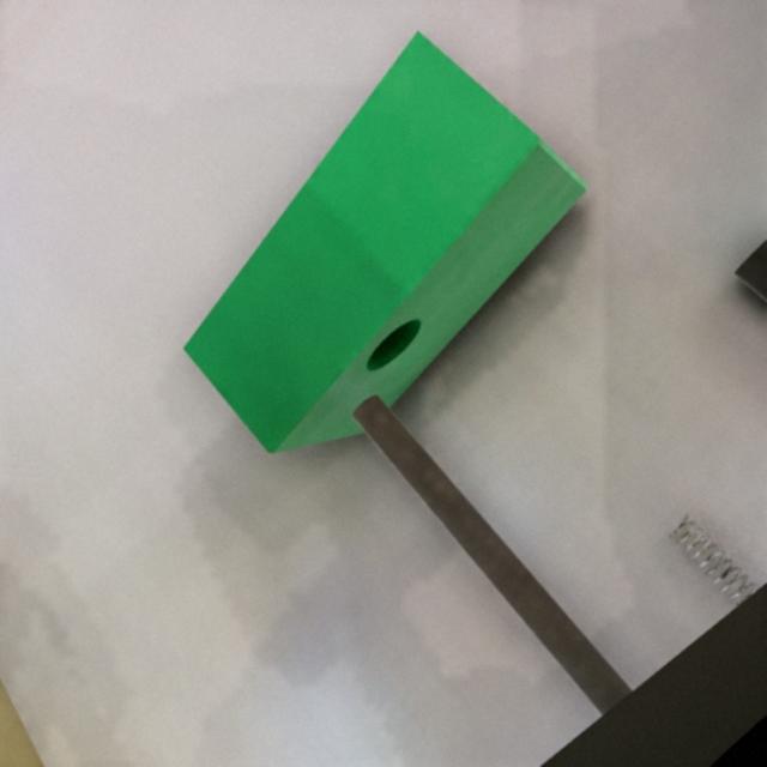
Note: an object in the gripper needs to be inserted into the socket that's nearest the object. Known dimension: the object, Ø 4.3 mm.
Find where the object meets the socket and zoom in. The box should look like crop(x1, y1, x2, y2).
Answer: crop(170, 250, 570, 650)
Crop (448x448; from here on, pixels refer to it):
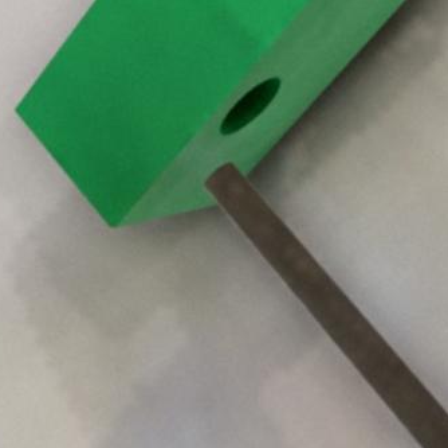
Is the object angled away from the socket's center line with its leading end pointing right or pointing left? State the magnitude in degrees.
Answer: 1° right
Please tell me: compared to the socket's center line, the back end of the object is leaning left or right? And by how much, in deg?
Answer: 1° left
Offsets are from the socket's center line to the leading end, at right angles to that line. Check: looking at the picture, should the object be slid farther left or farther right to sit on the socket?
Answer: Farther right
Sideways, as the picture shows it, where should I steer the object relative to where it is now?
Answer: Further right
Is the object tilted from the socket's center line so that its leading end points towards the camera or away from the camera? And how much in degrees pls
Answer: 4° away
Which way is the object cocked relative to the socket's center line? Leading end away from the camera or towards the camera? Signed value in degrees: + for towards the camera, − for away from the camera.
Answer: -4
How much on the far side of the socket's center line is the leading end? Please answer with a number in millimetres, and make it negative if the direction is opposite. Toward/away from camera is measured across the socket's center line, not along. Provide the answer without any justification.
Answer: -8
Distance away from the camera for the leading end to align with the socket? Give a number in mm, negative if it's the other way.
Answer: 8
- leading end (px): (219, 175)
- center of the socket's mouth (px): (250, 106)
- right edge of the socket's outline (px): (280, 79)
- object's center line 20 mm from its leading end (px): (331, 308)
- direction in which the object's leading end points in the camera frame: [-0.62, -0.71, 0.34]
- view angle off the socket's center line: 72°
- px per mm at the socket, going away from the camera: 2.4
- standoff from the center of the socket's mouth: 6 mm
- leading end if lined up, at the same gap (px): (282, 140)
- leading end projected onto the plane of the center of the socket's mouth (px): (186, 138)
